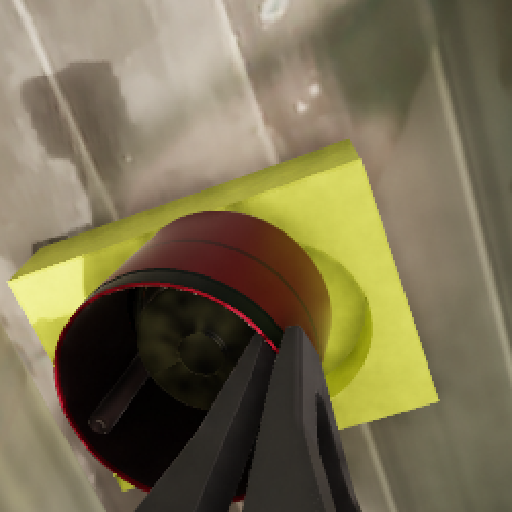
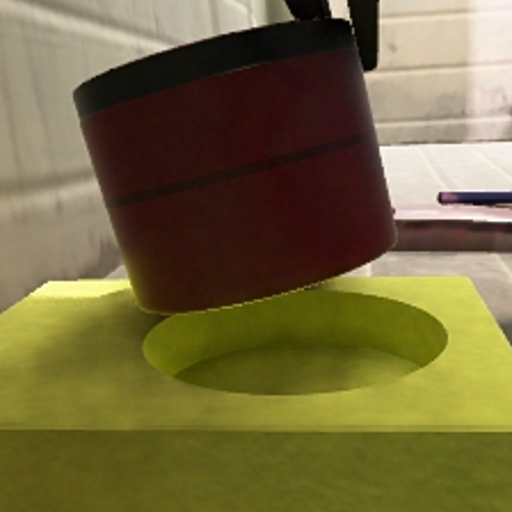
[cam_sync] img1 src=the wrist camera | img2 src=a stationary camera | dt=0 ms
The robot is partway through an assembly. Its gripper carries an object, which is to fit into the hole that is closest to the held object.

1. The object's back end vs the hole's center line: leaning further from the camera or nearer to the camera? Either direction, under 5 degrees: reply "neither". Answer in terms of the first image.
neither
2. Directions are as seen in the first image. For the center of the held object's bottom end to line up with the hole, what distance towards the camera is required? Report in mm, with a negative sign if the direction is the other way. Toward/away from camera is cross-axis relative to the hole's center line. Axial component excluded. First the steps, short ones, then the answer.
The first image: leading end at (230, 305), hole at (272, 332)
The second image: leading end at (268, 271), hole at (294, 332)
Let g be the gap along the axis, d the offset away from the first image's camera, and s the offset to the right in the first image
s ≈ -14.6 mm
In the first image it looks -8.4 mm out along the axis: 0.49 g + 0.87 d + 0.06 s = -8.4
In the second image it looks 15.3 mm out along the axis: 0.94 g - 0.29 d - 0.16 s = 15.3
Solving: g = 9.5 mm, d = -14.0 mm
=> -14.0
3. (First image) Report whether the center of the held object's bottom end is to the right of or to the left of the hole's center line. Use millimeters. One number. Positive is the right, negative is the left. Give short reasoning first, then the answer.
Leading end at (230, 305), hole at (272, 332)
Gap along the axis ≈ 9.4 mm
Pushed straight in, it lands at (232, 292)
Its miss has a component of 43.1 px to the left
Scale that way ≈ 2.94 px/mm
Offset = 43.1 / 2.94 = 14.7 mm
=> -14.7
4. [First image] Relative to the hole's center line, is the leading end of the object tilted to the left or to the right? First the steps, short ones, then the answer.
Leading end at (230, 305)
50 mm back along its center line: (172, 400)
If it were straight, that would be at (216, 399)
The difference has a component of 44.3 px to the left
At about 4.07 px/mm, that's 44.3 / 4.07 = 10.9 mm
Its back end leans asin(10.9 / 50) = 13° that way, so its leading end points to the right
=> right
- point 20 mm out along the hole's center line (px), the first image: (272, 364)
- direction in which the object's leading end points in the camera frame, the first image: [0.25, -0.34, 0.91]
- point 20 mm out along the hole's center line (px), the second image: (291, 245)
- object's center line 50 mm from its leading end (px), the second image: (213, 64)
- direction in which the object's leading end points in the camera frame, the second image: [0.24, 0.94, 0.26]
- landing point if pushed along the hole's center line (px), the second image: (270, 307)
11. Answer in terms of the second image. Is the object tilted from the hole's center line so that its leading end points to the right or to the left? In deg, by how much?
right, 12 degrees
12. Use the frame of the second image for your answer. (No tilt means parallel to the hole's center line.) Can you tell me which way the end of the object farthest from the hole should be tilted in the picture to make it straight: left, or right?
Right
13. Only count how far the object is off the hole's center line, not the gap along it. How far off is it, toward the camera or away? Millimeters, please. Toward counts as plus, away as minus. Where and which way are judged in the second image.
-19.4 mm
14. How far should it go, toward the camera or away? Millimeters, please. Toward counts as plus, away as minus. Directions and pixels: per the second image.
+19.4 mm
